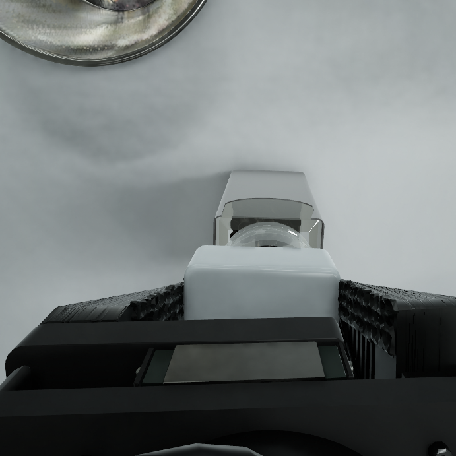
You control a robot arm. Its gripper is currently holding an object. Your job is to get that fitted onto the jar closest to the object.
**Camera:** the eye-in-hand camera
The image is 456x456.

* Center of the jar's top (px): (267, 289)
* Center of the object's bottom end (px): (260, 312)
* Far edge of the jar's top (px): (266, 337)
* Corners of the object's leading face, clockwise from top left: (195, 244), (330, 248), (325, 379), (191, 376)
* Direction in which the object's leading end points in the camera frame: [-0.02, -0.05, 1.00]
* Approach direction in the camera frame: [-0.01, -0.18, 0.98]
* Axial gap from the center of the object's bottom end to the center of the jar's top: 17 mm
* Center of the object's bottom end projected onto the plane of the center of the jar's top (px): (261, 291)
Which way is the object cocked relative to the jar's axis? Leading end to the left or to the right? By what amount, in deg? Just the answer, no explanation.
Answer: 0 deg
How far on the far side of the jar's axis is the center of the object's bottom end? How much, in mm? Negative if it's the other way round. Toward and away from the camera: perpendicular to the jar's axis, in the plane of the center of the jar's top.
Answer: +1
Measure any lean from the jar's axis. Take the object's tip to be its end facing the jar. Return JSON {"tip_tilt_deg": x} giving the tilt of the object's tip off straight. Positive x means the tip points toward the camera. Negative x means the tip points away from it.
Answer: {"tip_tilt_deg": -8}
